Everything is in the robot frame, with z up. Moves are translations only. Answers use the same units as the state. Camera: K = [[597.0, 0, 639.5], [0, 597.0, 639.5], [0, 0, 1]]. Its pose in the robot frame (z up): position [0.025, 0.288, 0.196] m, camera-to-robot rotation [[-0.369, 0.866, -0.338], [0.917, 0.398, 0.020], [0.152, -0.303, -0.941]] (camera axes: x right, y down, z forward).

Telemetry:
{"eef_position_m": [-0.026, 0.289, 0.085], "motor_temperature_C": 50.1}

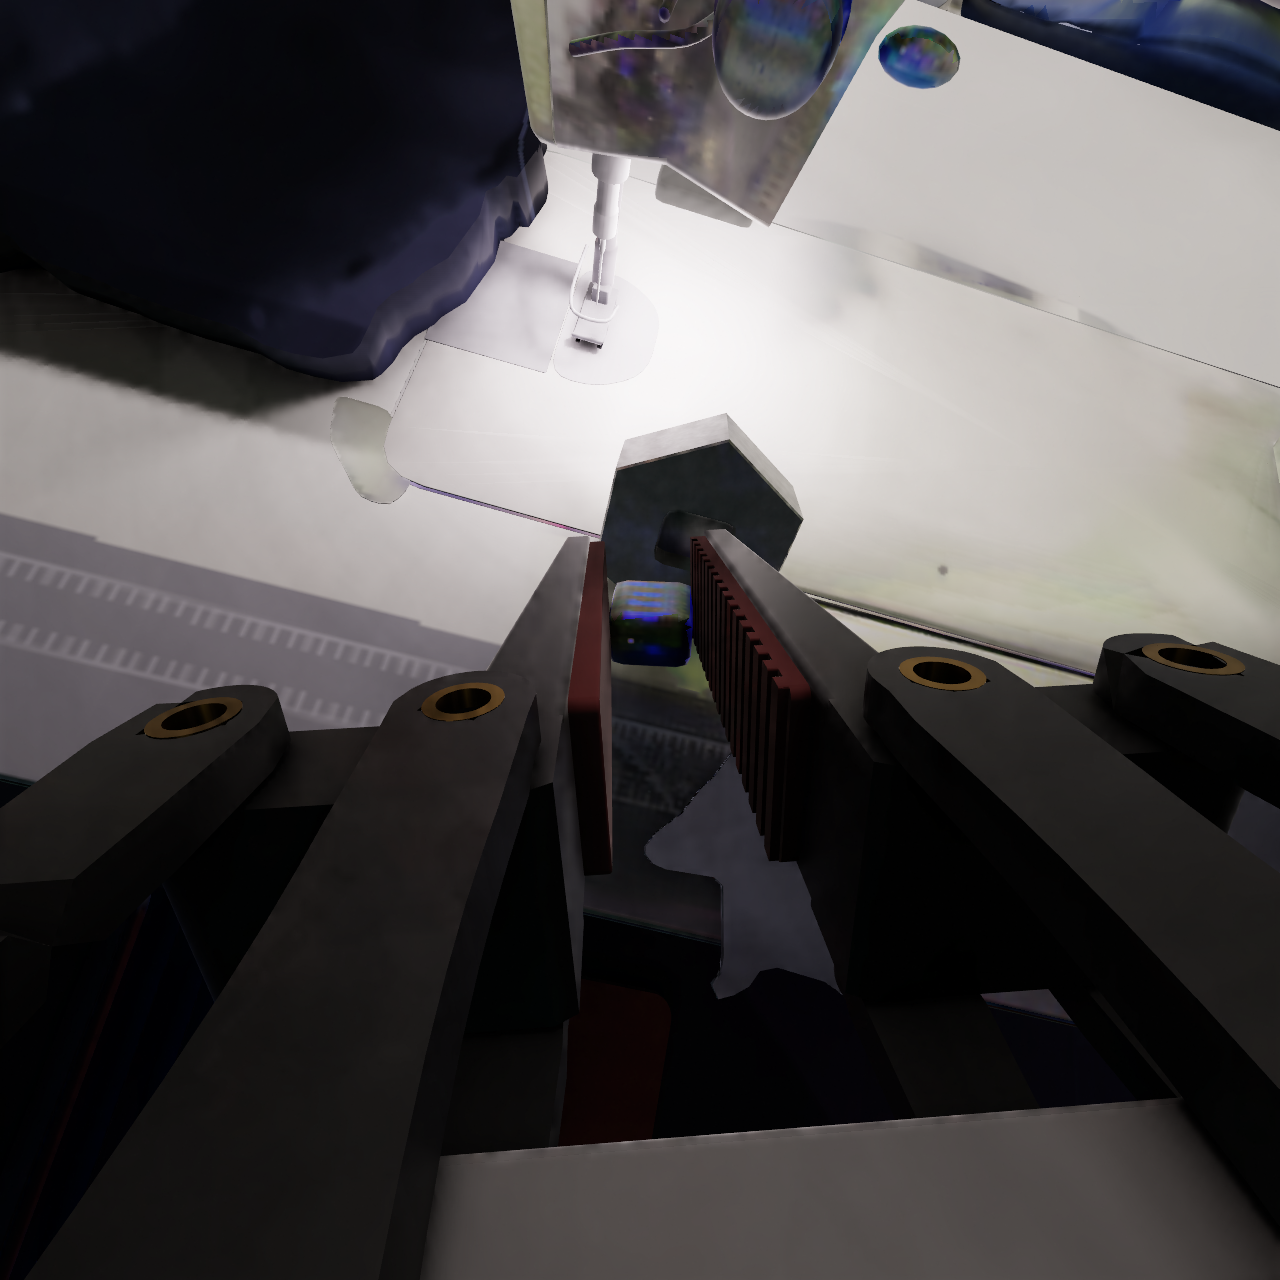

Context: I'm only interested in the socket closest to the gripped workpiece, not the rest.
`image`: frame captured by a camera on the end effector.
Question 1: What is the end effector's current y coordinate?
0.289 m

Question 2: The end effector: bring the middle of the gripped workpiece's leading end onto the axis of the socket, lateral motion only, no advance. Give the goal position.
[-0.025, 0.300, 0.081]
